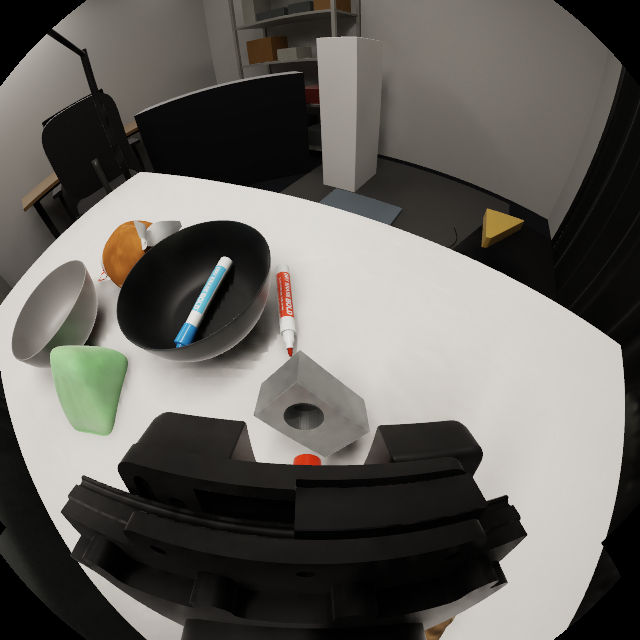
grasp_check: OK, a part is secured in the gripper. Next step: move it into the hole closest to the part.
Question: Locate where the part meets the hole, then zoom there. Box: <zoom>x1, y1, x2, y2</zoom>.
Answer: <zoom>250, 370, 360, 480</zoom>
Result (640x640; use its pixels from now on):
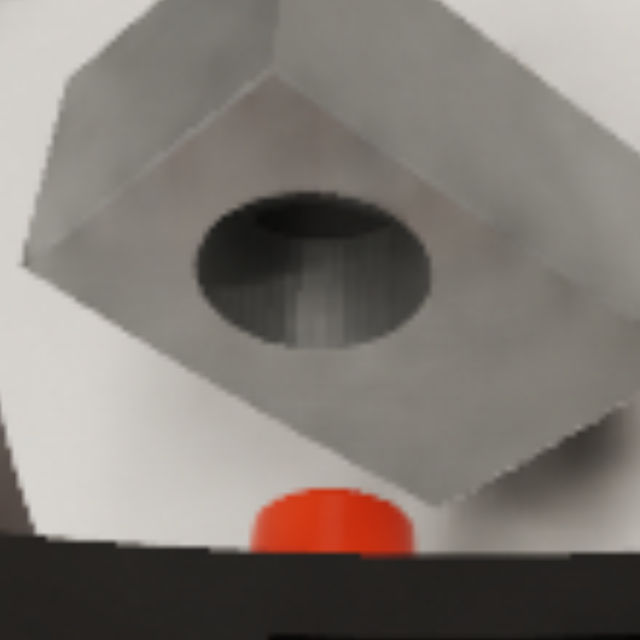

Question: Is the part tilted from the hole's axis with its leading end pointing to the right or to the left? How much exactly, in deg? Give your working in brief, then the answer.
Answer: Leading end at [333, 531]
10 mm back along its center line: [330, 612]
If it were straight, that would be at [331, 612]
The difference has a component of 0.1 px to the left
At about 10.21 px/mm, that's 0.1 / 10.21 = 0.0 mm
Its rear end leans asin(0.0 / 10) = 0° that way
Answer: 0°

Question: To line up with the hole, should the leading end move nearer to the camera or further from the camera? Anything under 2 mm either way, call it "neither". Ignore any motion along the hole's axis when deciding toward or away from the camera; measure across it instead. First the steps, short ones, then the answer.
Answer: Leading end at [333, 531], hole at [313, 275]
Gap along the axis ≈ 21.9 mm
Pushed straight in, it lands at [339, 371]
Its miss has a component of 94.5 px further from the camera
Scale that way ≈ 5.86 px/mm
Offset = 94.5 / 5.86 = 16.1 mm
Answer: nearer

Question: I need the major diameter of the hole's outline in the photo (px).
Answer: 237

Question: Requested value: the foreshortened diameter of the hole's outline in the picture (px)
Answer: 156

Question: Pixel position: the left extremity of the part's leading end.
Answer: [250, 526]

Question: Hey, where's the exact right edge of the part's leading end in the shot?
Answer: [416, 534]

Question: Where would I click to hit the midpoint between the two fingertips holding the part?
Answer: [320, 588]

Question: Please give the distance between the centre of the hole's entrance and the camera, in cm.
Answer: 17.0 cm

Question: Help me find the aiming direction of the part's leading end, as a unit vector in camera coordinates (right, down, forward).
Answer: [0.00, -0.46, 0.89]

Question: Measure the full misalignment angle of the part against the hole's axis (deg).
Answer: 0
